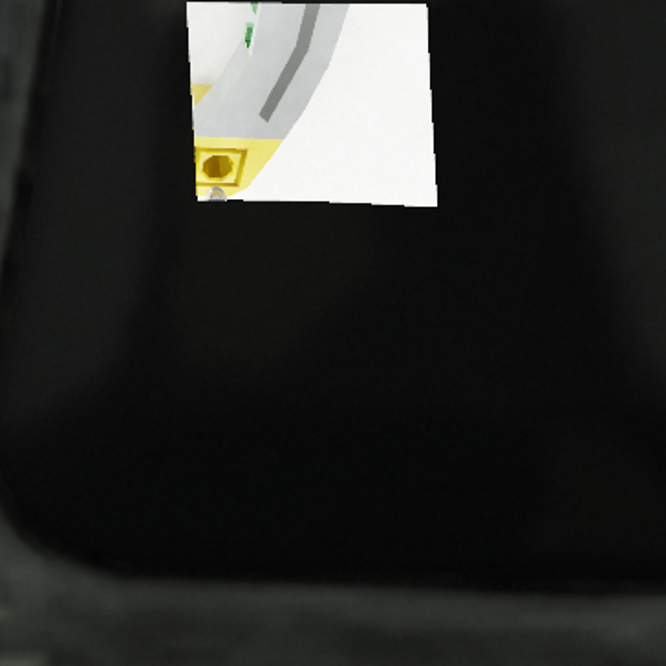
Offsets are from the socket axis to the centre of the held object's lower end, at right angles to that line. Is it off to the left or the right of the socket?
left

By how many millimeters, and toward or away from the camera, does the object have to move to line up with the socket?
4.7 mm toward the camera.

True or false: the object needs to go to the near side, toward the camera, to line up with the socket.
True

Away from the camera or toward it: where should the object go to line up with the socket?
Toward it
